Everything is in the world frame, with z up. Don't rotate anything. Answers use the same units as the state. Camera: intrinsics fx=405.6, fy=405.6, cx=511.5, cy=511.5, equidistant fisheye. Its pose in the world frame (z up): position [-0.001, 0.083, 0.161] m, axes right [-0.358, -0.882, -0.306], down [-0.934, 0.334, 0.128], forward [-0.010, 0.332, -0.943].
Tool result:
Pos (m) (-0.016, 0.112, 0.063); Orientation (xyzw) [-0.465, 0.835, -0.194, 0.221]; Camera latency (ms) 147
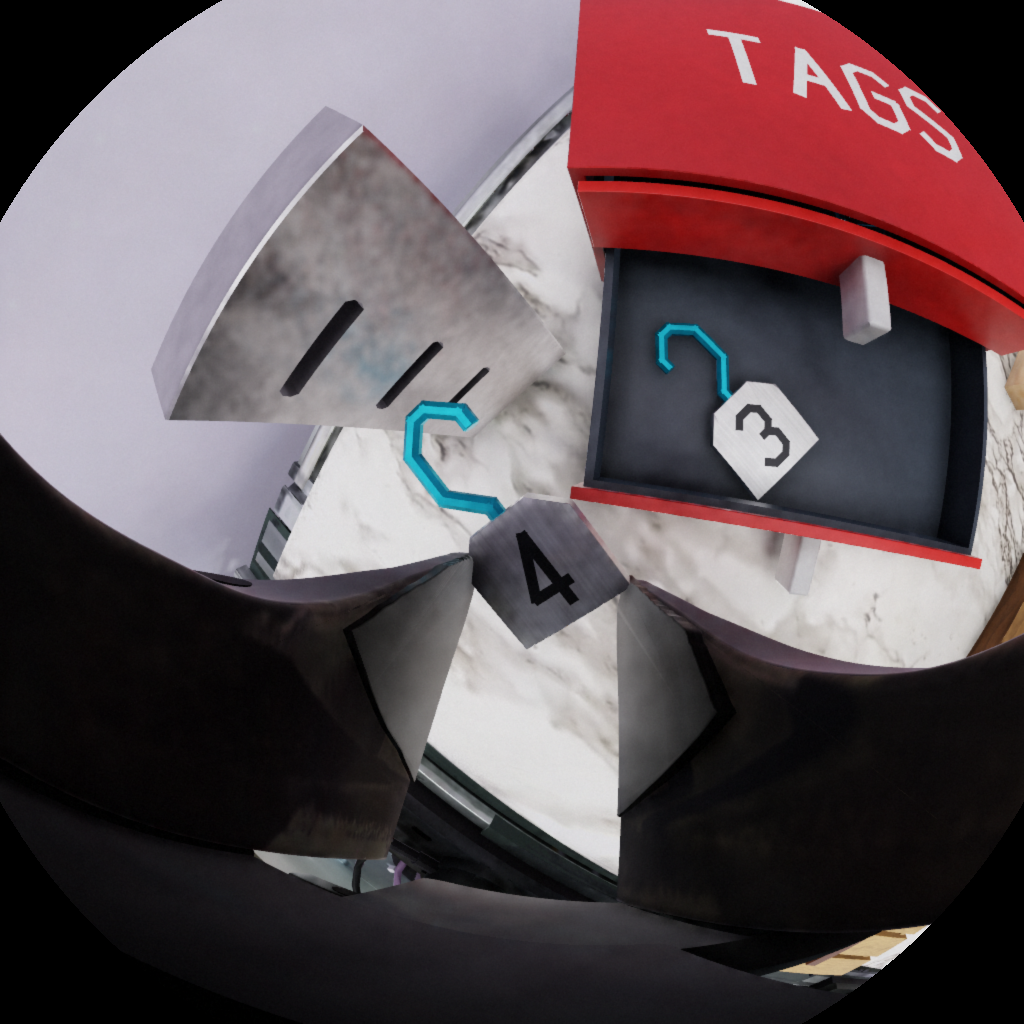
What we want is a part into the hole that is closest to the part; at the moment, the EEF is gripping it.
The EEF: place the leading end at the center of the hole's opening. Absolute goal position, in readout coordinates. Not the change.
(-0.009, 0.108, 0.068)

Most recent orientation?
[-0.465, 0.835, -0.194, 0.221]

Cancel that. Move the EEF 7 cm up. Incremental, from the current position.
(0.000, 0.000, 0.070)
